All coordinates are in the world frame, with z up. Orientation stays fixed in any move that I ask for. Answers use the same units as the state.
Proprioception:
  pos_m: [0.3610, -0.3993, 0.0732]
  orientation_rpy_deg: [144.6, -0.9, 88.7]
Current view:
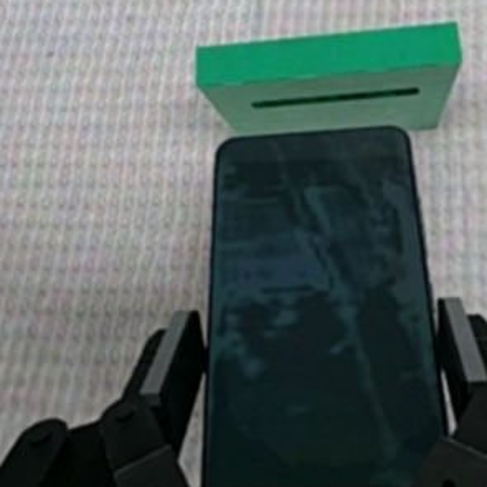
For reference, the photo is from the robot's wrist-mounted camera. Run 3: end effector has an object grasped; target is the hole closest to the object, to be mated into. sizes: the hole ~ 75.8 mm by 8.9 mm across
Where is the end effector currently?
[0.3610, -0.3993, 0.0732]
